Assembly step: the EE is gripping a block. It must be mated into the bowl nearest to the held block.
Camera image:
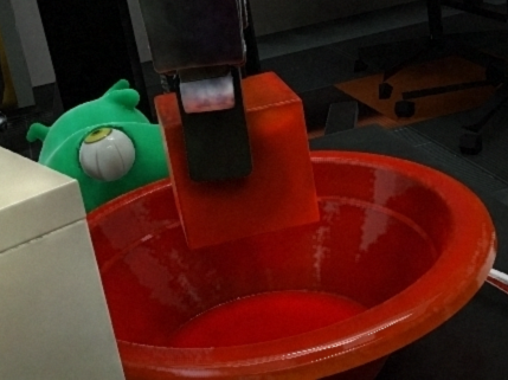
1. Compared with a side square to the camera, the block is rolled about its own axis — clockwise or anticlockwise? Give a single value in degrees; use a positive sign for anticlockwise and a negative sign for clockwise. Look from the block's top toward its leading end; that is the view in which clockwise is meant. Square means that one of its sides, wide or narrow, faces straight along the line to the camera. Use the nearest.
+6
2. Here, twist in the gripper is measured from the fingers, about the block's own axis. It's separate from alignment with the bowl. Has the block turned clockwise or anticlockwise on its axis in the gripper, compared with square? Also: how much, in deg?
Anticlockwise, 11°
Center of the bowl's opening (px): (248, 236)
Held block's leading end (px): (244, 214)
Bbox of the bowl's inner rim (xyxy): [55, 162, 449, 346]
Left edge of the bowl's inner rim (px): (55, 270)
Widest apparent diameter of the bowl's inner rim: 398 px
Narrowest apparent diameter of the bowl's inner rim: 173 px
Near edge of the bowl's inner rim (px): (266, 340)
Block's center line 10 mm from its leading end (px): (239, 189)
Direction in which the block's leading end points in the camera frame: [0.18, 0.93, 0.31]
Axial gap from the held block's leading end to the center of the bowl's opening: 8.4 mm
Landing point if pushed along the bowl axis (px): (247, 234)
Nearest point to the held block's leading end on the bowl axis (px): (244, 216)
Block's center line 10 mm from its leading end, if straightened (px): (240, 189)
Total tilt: 1°
